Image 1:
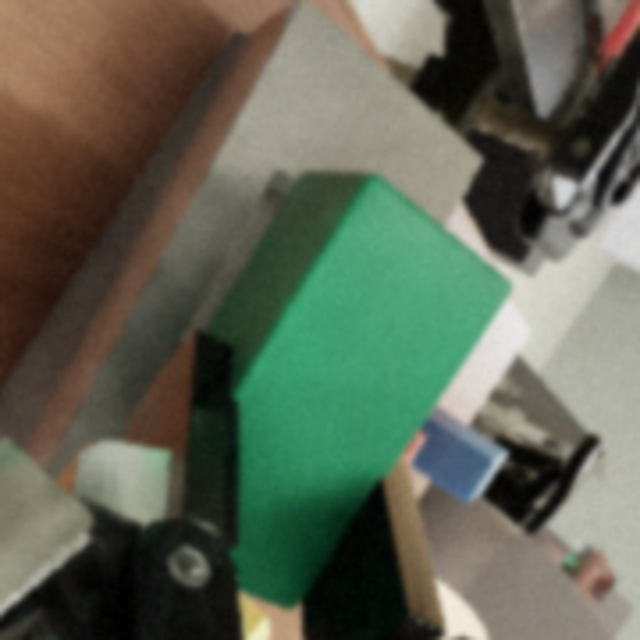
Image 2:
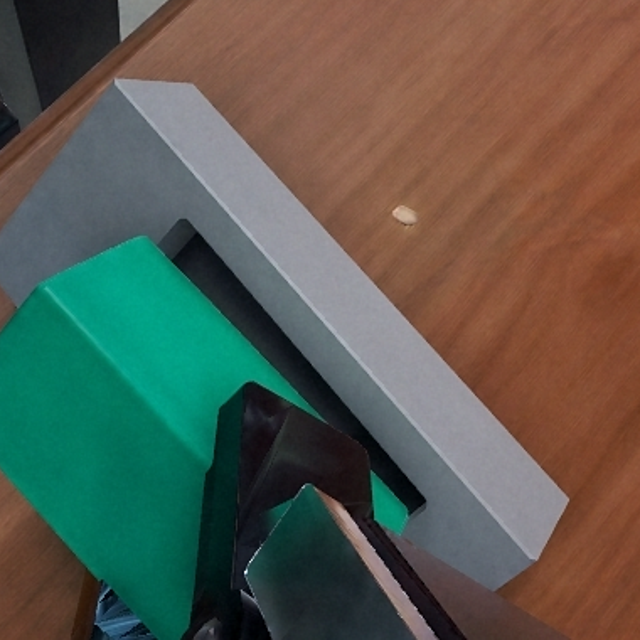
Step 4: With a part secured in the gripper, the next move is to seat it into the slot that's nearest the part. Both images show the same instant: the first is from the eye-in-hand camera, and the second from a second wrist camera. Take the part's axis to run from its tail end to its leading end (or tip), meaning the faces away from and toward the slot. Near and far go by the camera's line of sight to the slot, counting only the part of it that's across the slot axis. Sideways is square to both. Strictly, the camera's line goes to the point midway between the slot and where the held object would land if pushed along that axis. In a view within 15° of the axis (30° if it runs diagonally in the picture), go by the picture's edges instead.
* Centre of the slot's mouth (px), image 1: (259, 357)
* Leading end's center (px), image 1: (273, 363)
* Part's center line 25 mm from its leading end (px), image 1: (321, 408)
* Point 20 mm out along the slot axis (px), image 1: (304, 376)
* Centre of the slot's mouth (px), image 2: (243, 407)
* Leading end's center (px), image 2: (221, 420)
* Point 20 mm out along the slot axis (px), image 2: (180, 441)
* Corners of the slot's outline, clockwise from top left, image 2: (182, 214), (431, 504), (305, 605), (86, 326)
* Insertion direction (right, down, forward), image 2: [0.50, -0.10, 0.86]
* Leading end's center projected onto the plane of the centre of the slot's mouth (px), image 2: (243, 408)
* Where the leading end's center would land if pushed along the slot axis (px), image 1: (258, 357)
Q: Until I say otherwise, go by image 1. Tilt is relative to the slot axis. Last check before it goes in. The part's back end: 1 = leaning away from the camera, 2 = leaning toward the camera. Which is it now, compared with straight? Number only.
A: 2
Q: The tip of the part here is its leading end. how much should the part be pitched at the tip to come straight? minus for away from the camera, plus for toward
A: +3°
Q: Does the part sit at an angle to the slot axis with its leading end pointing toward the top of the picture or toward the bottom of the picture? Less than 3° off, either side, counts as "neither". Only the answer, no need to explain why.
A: Up
